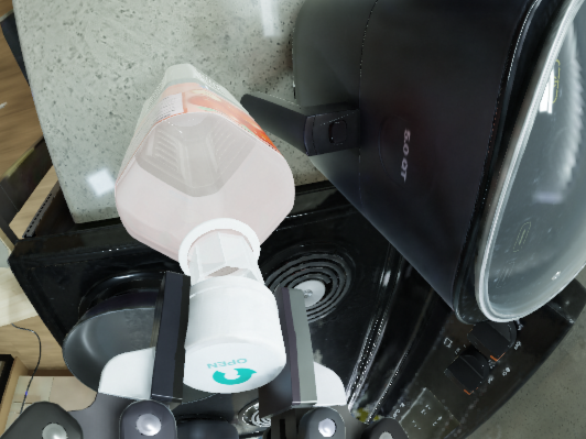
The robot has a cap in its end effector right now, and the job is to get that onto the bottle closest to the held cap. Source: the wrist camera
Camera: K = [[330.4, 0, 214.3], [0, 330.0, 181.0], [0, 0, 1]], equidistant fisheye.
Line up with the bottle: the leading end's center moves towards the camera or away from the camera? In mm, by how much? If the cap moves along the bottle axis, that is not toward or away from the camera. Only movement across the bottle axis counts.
Away, 4.6 mm
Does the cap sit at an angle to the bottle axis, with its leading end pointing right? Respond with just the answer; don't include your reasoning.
Yes
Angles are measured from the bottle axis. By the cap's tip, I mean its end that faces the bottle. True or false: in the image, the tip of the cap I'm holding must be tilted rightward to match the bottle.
False
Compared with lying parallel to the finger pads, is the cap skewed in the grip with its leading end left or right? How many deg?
0°
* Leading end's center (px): [226, 311]
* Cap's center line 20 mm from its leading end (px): [232, 365]
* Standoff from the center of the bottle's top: 13.4 mm
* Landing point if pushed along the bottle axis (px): [220, 282]
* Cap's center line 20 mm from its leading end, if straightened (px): [237, 364]
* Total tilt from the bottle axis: 4°
